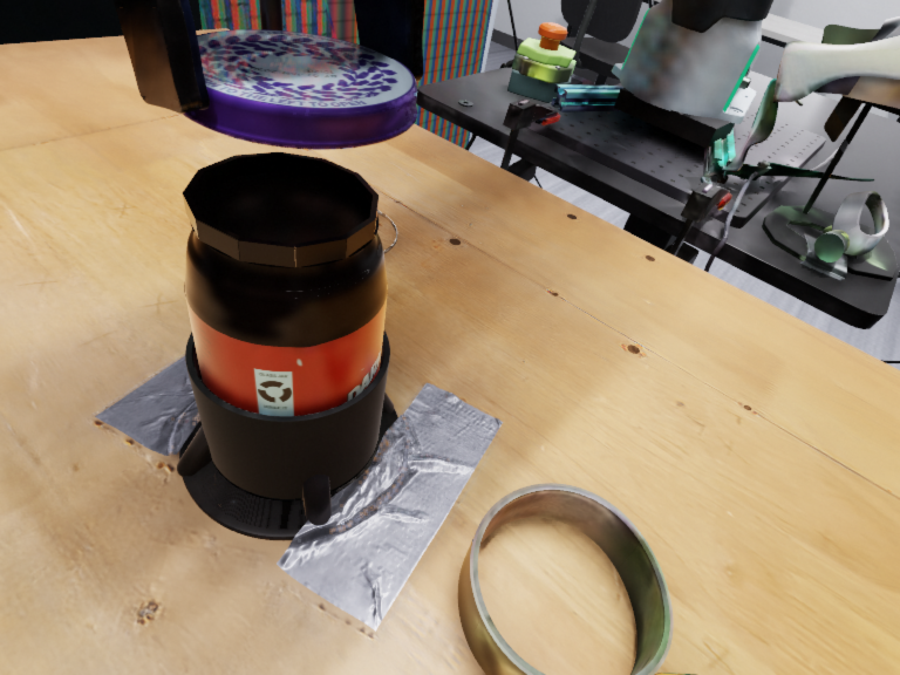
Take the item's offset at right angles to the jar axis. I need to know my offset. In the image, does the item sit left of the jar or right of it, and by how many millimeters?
Right of it, 4.6 mm
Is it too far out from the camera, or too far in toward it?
Too far in toward the camera, 2.4 mm.
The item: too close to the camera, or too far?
Too close
